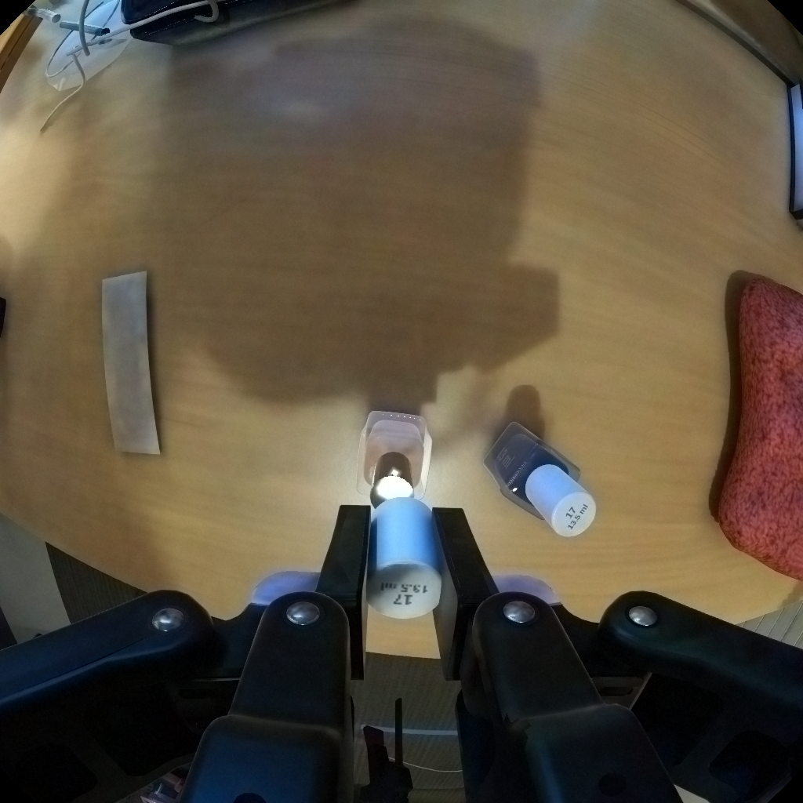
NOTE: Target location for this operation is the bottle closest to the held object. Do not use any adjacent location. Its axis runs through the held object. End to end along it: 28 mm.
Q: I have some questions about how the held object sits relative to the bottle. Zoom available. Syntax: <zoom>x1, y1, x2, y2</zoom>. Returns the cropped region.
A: <zoom>330, 430, 500, 600</zoom>
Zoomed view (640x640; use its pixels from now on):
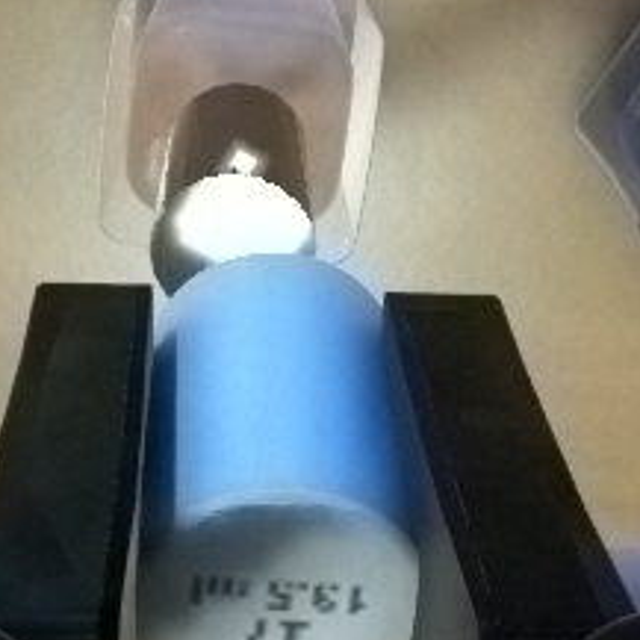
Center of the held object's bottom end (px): [272, 357]
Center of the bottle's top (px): [233, 252]
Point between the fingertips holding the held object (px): [263, 419]
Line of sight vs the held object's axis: 31°
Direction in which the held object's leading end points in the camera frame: [-0.01, -0.21, 0.98]
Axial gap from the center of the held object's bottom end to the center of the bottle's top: 13.6 mm
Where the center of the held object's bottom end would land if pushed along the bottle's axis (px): [271, 278]
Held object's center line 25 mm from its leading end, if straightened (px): [276, 565]
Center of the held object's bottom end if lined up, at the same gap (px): [229, 329]
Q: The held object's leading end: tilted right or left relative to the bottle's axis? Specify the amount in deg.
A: 0°
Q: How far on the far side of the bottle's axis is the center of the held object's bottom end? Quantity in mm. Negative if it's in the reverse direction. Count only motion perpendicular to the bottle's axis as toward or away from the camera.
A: 2.3
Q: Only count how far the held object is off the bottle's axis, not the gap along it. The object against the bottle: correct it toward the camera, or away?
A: toward the camera
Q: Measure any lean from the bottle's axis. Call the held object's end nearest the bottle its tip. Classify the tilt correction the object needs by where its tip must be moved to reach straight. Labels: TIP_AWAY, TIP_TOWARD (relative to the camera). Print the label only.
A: TIP_AWAY
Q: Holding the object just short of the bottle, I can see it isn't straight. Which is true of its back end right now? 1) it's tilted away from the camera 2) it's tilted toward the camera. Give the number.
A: 1
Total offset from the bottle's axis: 3.8 mm
